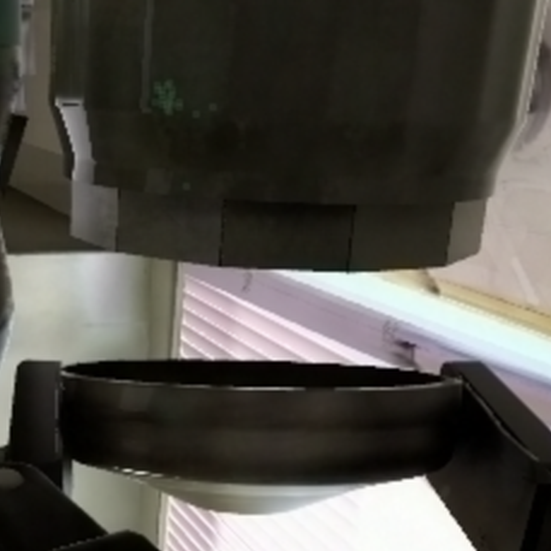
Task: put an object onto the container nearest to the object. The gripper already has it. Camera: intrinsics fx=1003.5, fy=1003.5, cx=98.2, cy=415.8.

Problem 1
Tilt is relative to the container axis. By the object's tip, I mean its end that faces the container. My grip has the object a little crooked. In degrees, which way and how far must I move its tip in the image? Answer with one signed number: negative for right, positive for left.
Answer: -3°
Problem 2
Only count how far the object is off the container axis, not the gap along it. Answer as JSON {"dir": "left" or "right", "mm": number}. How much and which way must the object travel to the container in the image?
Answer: {"dir": "right", "mm": 1.0}
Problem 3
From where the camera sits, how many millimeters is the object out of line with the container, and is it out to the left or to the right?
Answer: 1.0 mm, to the left
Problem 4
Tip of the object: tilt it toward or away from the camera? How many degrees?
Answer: Toward, 12°
